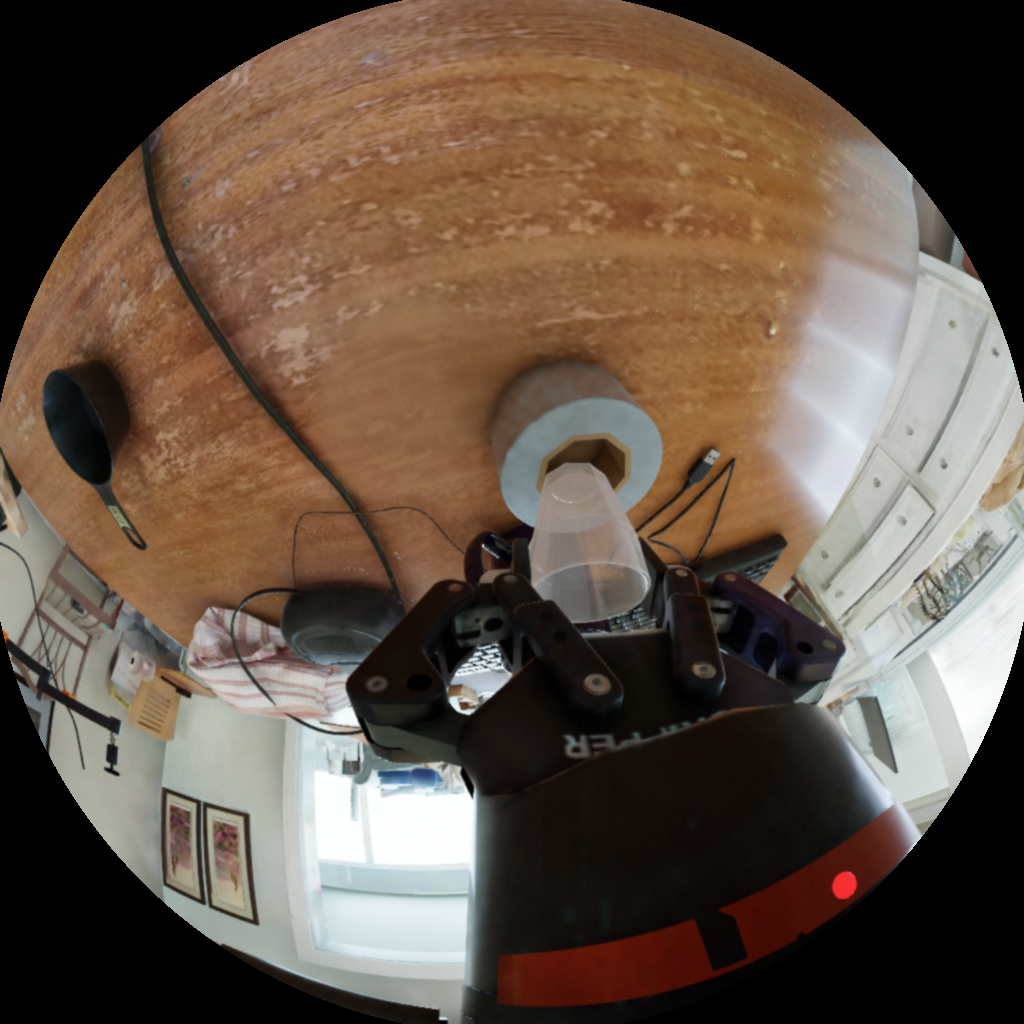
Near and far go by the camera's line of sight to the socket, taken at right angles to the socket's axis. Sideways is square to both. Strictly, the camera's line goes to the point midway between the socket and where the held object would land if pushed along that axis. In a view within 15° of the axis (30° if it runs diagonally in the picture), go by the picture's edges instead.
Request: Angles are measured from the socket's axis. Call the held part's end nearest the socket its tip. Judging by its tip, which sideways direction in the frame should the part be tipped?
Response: Left

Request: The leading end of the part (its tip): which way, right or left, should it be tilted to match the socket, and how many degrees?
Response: Left, 9°

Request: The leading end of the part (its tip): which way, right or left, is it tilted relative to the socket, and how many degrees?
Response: Right, 9°

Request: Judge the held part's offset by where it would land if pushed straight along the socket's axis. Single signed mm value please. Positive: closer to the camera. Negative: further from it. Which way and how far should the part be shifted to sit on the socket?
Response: -4.4

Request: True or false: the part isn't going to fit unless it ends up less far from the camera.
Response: False

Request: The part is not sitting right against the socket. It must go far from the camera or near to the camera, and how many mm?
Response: Far from the camera, by 4.4 mm.

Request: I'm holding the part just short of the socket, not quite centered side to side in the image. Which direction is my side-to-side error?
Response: Leftward.

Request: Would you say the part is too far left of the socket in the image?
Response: Yes
